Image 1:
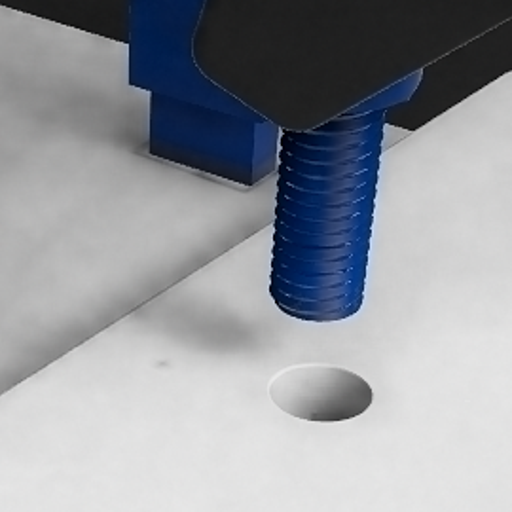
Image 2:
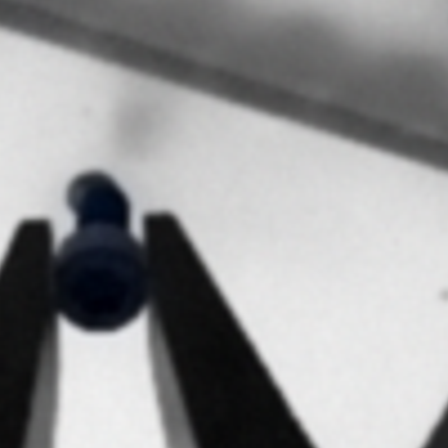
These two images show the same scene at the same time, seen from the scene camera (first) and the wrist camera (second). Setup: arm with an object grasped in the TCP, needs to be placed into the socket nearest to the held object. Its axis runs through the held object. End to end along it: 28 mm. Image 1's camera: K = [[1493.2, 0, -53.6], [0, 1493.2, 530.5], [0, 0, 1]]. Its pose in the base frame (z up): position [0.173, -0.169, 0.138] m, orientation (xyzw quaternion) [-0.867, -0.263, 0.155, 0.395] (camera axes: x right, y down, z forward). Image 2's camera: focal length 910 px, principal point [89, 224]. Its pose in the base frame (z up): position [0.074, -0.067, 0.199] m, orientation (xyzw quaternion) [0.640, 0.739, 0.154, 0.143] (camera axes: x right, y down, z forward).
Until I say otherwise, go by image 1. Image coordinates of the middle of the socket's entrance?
[320, 391]

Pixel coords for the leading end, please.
[315, 297]

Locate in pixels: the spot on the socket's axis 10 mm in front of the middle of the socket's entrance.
[332, 296]

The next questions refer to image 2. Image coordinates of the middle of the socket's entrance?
[93, 196]

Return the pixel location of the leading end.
[104, 206]

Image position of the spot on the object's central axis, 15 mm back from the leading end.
[102, 247]

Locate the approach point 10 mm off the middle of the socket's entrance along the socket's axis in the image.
[93, 221]

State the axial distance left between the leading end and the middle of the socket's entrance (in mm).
9 mm

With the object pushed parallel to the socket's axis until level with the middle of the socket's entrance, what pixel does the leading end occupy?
[104, 186]

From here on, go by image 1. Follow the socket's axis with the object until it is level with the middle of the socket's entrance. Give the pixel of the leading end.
[306, 377]

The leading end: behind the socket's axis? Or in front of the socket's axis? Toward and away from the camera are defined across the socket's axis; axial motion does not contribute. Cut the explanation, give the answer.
behind

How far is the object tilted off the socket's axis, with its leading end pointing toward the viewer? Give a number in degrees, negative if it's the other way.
-1

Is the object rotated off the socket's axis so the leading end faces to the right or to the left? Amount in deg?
right, 1°

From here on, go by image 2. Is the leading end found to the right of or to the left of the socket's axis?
right
